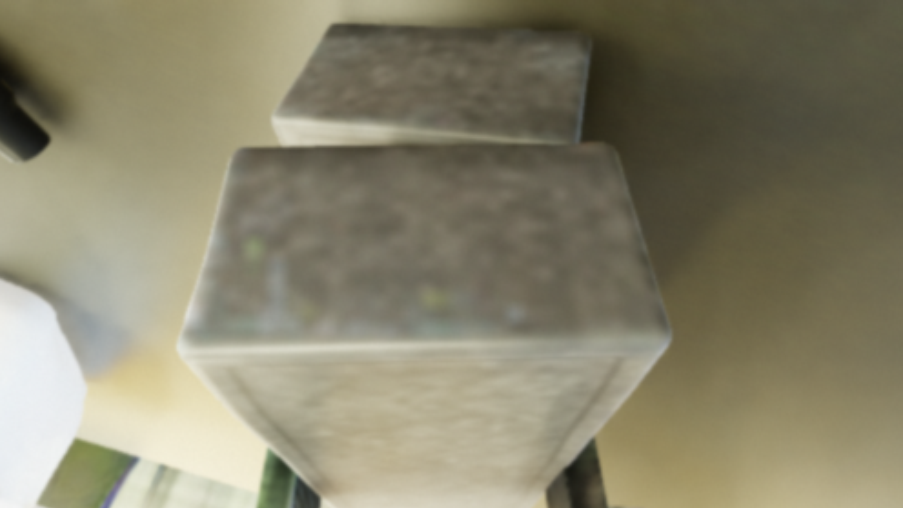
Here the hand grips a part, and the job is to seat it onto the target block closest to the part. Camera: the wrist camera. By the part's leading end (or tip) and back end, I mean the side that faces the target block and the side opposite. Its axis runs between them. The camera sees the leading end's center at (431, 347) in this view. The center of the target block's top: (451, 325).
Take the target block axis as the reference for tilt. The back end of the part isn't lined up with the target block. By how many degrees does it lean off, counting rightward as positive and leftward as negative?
+15°

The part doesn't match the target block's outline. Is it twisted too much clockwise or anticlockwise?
clockwise

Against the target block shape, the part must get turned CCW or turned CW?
CCW

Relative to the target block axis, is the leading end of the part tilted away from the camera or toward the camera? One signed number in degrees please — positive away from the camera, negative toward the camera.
2

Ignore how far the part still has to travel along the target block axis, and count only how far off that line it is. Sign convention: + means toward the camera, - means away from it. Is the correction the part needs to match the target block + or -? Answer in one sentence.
The correction is -.
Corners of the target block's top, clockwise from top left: (261, 113), (583, 140), (541, 426), (399, 397)
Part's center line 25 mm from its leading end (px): (433, 460)
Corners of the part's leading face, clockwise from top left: (230, 140), (617, 136), (509, 426), (357, 430)
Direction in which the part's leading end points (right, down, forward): [-0.03, -0.83, 0.56]
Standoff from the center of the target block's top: 9.9 mm
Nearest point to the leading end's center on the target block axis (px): (441, 361)
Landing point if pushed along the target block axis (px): (442, 310)
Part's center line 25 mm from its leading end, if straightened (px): (400, 457)
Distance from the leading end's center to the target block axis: 7.4 mm
